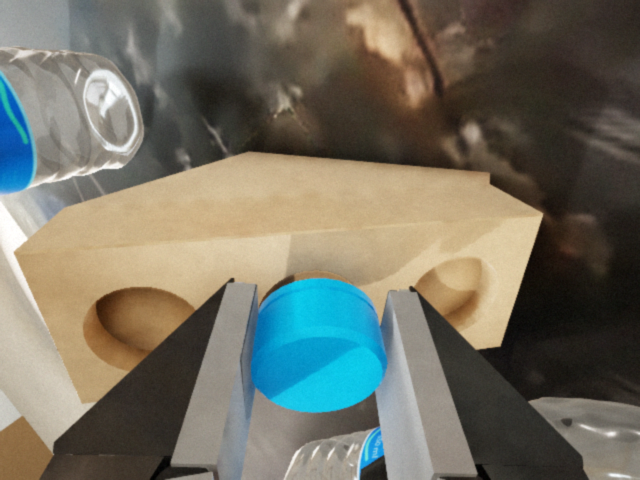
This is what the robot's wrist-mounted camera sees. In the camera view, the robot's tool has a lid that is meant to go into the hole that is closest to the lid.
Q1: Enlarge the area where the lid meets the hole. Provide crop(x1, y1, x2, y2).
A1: crop(160, 200, 440, 480)
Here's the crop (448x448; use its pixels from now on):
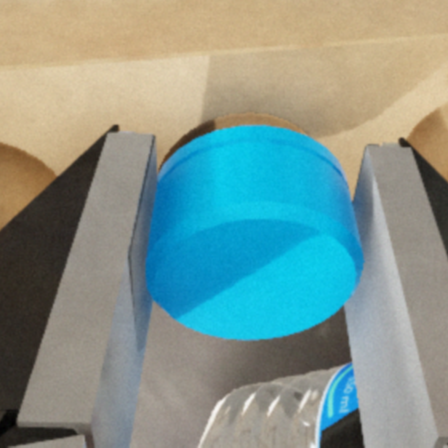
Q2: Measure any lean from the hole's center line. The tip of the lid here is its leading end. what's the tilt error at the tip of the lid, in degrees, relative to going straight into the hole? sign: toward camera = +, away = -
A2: +5.9°
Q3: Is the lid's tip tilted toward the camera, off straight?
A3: Yes.
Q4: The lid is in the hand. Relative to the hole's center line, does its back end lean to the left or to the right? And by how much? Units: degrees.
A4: left, 8.7 degrees
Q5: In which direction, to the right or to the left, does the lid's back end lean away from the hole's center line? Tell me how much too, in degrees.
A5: left, 8.7 degrees
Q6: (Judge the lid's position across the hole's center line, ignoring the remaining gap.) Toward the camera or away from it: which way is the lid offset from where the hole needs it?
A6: Toward
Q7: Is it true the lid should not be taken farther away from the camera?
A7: No
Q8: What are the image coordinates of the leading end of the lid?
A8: [251, 196]
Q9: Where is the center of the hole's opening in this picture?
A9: [240, 183]
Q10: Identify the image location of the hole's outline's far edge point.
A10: [255, 242]
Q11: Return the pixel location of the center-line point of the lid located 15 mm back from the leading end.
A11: [255, 282]
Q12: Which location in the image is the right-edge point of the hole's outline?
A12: [320, 162]
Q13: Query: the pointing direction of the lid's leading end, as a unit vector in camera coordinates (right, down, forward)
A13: [-0.05, -0.58, 0.82]
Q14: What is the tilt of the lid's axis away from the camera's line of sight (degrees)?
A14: 48.2 degrees
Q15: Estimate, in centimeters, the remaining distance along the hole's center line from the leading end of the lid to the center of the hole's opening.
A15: 1.40 cm
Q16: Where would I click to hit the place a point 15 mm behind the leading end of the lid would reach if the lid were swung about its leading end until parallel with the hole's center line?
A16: [270, 271]
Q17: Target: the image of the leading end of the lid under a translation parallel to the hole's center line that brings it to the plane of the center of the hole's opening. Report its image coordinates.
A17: [237, 143]
